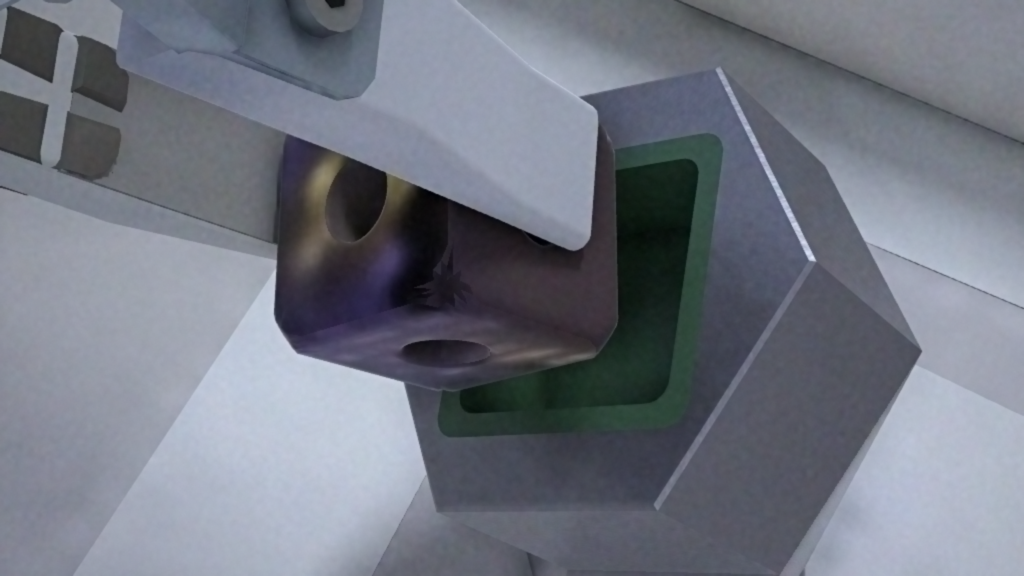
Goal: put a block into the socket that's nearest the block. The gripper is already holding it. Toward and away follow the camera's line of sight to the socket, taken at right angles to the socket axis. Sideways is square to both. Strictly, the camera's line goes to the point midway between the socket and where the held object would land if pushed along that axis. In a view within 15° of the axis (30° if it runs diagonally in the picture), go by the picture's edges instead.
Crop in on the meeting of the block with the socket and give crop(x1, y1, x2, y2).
crop(330, 10, 890, 570)
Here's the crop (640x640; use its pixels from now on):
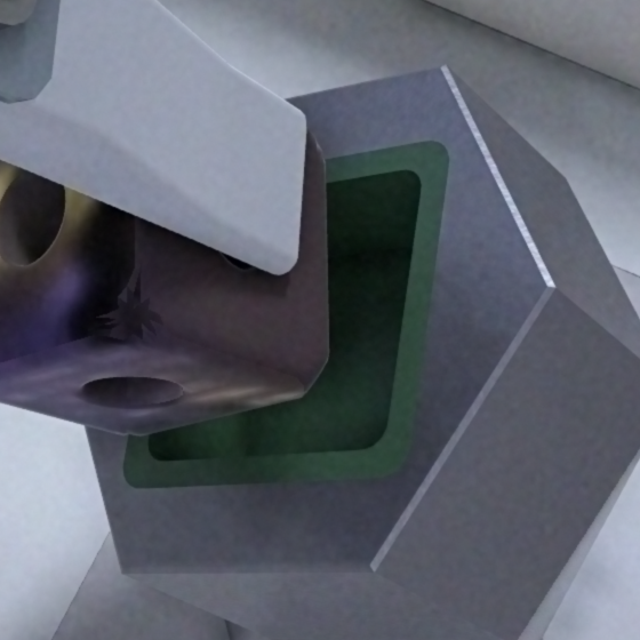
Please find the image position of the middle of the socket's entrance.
(281, 317)
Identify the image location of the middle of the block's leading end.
(231, 290)
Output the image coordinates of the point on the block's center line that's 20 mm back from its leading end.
(118, 248)
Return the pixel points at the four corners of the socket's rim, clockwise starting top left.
(193, 206), (424, 166), (384, 448), (143, 462)
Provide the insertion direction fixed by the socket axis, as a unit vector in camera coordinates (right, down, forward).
[0.60, 0.38, 0.70]
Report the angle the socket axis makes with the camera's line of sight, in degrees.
44
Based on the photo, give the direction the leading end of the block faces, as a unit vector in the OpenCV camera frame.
[0.68, 0.24, 0.70]
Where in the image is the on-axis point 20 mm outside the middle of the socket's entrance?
(187, 255)
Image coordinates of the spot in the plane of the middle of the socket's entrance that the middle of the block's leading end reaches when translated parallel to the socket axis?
(277, 320)
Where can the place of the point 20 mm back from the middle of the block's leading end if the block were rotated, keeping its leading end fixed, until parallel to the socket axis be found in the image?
(130, 224)
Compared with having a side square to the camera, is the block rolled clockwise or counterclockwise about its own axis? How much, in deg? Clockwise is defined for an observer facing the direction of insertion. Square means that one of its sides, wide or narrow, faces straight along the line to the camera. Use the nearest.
28 degrees counterclockwise
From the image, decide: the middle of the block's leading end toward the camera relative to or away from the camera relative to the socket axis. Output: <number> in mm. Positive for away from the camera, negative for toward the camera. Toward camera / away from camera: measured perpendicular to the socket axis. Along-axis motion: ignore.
0.3
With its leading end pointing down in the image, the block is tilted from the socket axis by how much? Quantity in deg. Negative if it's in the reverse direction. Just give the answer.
-9
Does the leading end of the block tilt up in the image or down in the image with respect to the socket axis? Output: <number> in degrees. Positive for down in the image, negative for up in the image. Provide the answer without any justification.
-9
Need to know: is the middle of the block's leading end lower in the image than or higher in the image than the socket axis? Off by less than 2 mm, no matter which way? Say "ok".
ok
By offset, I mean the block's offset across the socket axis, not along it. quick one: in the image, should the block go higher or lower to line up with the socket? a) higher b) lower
a
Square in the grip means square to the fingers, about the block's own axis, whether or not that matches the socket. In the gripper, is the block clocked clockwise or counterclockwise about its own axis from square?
counterclockwise
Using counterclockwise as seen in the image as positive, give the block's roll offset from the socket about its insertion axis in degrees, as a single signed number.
6
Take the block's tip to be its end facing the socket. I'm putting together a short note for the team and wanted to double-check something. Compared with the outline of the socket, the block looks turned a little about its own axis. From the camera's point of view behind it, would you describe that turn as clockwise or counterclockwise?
Counterclockwise
